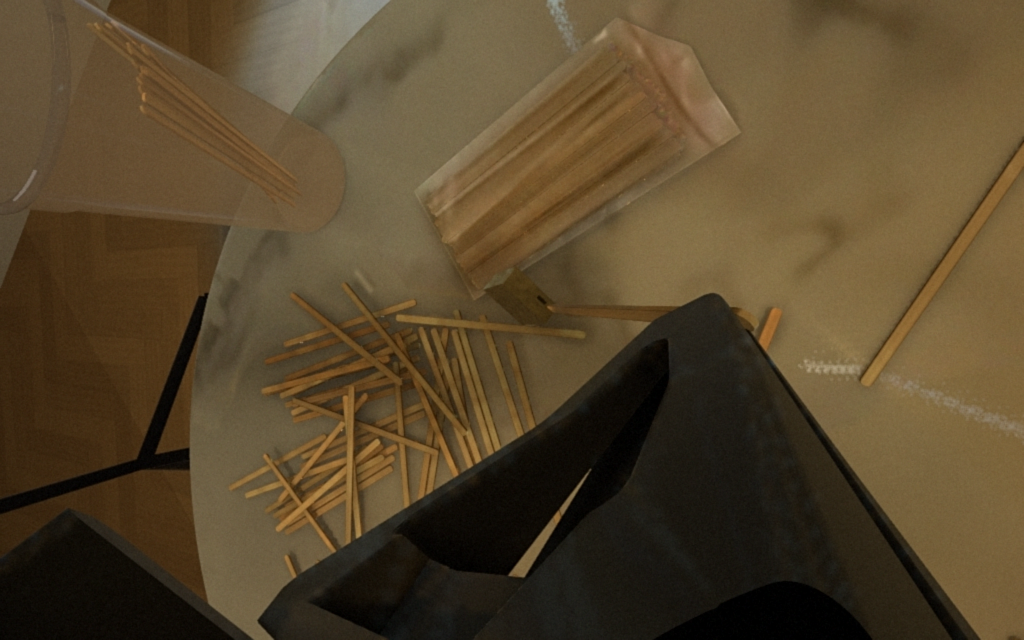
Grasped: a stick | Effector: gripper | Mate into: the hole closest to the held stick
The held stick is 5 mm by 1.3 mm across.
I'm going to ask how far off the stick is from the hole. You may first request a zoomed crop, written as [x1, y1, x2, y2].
[510, 270, 610, 370]
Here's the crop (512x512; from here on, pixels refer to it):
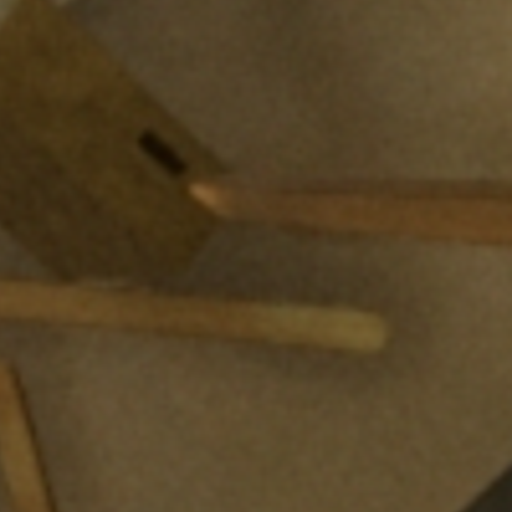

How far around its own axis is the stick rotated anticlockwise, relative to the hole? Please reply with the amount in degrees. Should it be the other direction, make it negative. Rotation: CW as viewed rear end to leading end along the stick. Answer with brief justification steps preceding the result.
Across its leading end, its midline runs from x=204, y=202 to x=213, y=192
Matched to the hole, that would run from x=204, y=202 to x=213, y=192
So it's rolled about 0°
=> 0

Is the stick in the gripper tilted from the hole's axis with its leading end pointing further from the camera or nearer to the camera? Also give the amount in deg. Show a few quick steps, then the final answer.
If it were straight, the stick would be seen about 27° from end-on
It's seen about 14° from end-on
Its rear end leans 27 - 14 = 13° nearer to the camera, so its leading end points further from the camera
=> Further, 13°

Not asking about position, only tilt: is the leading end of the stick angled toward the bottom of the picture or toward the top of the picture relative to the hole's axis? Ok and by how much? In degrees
Up, 2°

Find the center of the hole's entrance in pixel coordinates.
x=162, y=154

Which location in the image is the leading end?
x=208, y=197

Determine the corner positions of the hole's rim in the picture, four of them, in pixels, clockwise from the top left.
x=148, y=126, x=189, y=165, x=176, y=181, x=135, y=142

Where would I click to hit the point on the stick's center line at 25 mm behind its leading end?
x=284, y=201

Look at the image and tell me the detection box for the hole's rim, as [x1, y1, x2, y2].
[135, 126, 189, 181]

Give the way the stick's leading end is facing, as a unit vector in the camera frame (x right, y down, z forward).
[-0.16, -0.04, 0.99]

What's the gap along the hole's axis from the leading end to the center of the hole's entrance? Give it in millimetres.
9.9 mm

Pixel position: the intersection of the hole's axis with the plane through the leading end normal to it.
x=207, y=147

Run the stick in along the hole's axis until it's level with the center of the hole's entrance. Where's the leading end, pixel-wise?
x=163, y=202

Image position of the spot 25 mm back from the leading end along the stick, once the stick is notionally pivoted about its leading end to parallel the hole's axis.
x=344, y=183

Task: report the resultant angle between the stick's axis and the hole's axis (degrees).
13°
